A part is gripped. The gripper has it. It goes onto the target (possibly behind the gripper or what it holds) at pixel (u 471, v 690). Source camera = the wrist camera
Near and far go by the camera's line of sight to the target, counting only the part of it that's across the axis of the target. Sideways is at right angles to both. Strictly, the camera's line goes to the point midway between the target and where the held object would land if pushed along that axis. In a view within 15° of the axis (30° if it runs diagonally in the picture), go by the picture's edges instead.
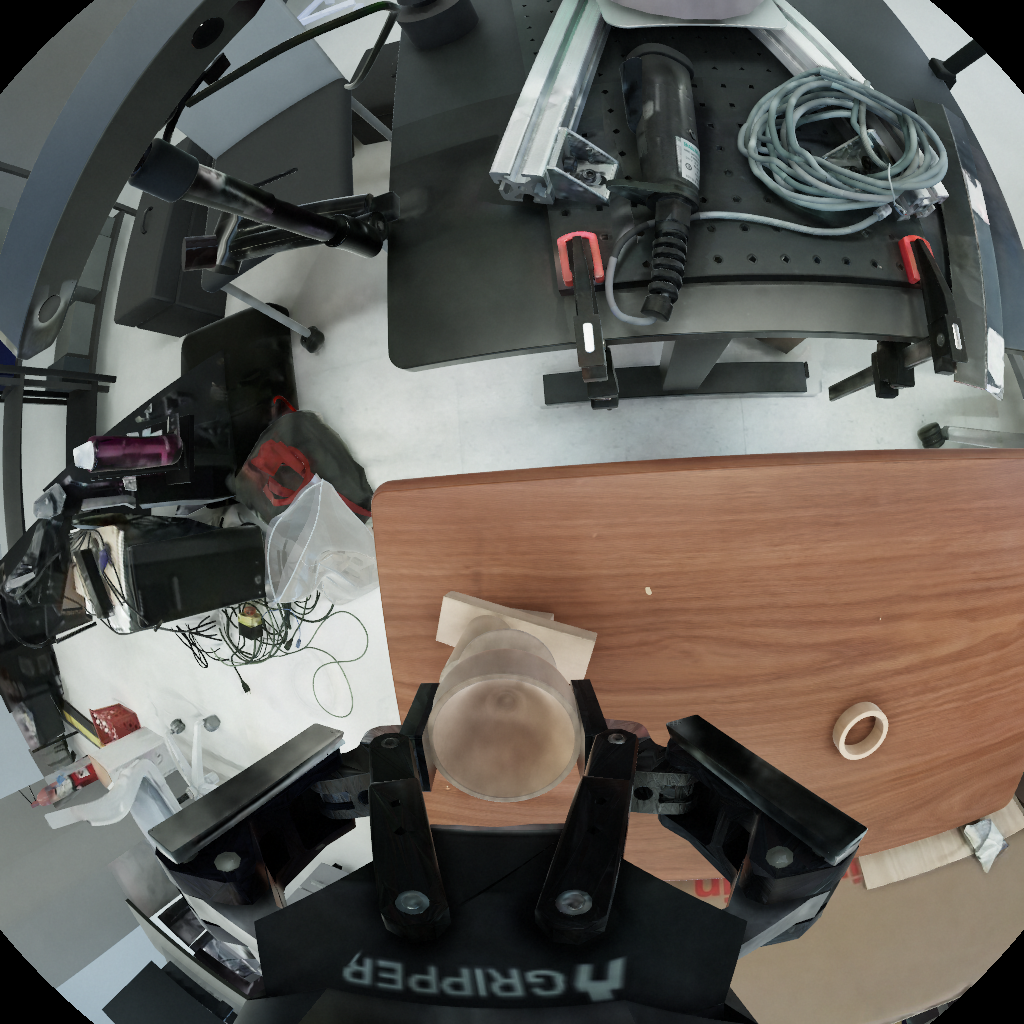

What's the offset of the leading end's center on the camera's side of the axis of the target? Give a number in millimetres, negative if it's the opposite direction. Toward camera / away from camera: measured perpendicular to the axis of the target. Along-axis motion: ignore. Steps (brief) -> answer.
Leading end at (506, 674), target at (471, 690)
Gap along the axis ≈ 5.6 mm
Pushed straight on, it lands at (510, 669)
Its miss has a component of 40.1 px toward the camera
Scale that way ≈ 1.93 px/mm
Offset = 40.1 / 1.93 = 20.8 mm
Answer: 20.8

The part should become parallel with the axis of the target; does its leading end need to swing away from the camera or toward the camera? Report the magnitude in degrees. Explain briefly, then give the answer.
Leading end at (506, 674)
50 mm back along its center line: (503, 731)
If it were straight, that would be at (463, 737)
The difference has a component of 24.2 px toward the camera
At about 2.46 px/mm, that's 24.2 / 2.46 = 9.8 mm
Its back end leans asin(9.8 / 50) = 11° that way, so its leading end points away from the camera
Answer: 11° toward

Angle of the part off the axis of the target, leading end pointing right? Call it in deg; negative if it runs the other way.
-10

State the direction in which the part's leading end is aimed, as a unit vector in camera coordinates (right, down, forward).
[0.01, -0.02, 1.00]
